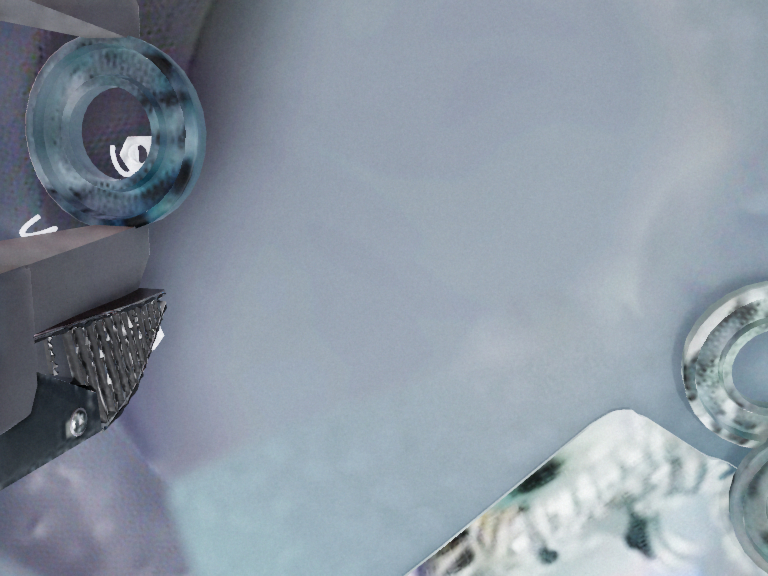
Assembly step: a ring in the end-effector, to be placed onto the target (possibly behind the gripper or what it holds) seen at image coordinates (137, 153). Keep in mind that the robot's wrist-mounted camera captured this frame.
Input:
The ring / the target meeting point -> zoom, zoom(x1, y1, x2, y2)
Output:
zoom(0, 0, 330, 330)
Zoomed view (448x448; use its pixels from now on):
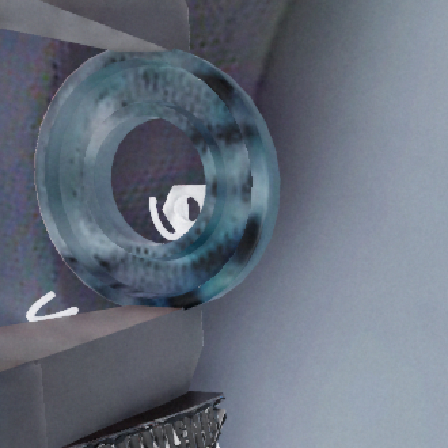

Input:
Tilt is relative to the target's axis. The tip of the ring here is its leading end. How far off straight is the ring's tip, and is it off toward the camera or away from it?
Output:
9°, toward the camera

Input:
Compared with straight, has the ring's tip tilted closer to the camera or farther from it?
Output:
Closer to the camera.

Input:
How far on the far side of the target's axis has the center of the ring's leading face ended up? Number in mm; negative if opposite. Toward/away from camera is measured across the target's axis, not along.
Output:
2

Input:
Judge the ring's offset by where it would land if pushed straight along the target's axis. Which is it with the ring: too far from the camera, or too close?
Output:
Too far from the camera, 2 mm.

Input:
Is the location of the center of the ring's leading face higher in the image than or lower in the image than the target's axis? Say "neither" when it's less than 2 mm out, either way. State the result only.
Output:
Higher
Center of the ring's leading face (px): (165, 182)
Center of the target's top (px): (186, 208)
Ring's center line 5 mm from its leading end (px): (148, 181)
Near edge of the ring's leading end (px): (281, 183)
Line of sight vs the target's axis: 23°
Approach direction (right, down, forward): [0.08, -0.19, 0.98]
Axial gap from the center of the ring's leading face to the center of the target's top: 5 mm
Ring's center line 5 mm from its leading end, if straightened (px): (153, 181)
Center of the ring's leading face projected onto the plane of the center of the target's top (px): (175, 182)
